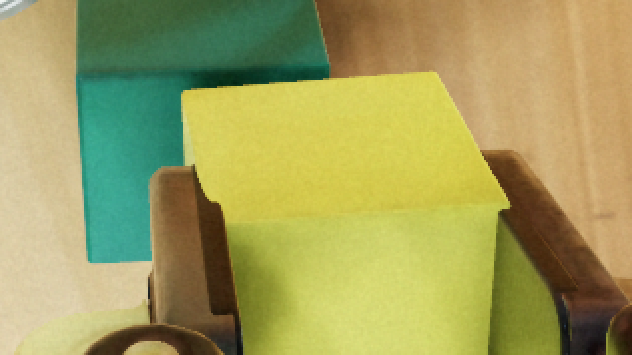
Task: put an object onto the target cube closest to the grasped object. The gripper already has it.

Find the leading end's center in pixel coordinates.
x=310, y=189

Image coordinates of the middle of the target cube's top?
x=204, y=170

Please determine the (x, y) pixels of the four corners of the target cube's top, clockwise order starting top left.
x=73, y=74, x=332, y=64, x=324, y=258, x=85, y=267

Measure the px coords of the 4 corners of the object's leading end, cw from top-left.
x=181, y=87, x=436, y=68, x=432, y=285, x=191, y=305

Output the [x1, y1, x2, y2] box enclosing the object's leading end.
[181, 68, 436, 305]

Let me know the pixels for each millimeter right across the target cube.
8.4

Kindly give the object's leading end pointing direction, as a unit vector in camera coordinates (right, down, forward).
[-0.06, -0.35, 0.93]

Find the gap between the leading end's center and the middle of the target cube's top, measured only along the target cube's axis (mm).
5

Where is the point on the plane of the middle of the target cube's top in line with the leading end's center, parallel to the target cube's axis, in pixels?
x=305, y=161

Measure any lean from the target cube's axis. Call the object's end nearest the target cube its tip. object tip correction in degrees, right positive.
4

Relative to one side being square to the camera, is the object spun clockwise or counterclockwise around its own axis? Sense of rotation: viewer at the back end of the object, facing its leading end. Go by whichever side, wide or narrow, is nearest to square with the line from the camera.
Clockwise

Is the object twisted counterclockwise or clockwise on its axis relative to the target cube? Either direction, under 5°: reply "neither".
neither

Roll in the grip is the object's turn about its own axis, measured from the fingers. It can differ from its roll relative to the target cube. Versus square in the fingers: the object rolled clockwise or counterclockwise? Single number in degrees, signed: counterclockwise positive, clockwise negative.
1

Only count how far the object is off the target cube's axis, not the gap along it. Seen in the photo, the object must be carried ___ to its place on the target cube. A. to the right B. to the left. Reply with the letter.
B

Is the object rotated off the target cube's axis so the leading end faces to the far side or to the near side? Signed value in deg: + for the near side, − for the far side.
-10

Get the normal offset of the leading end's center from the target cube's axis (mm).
12
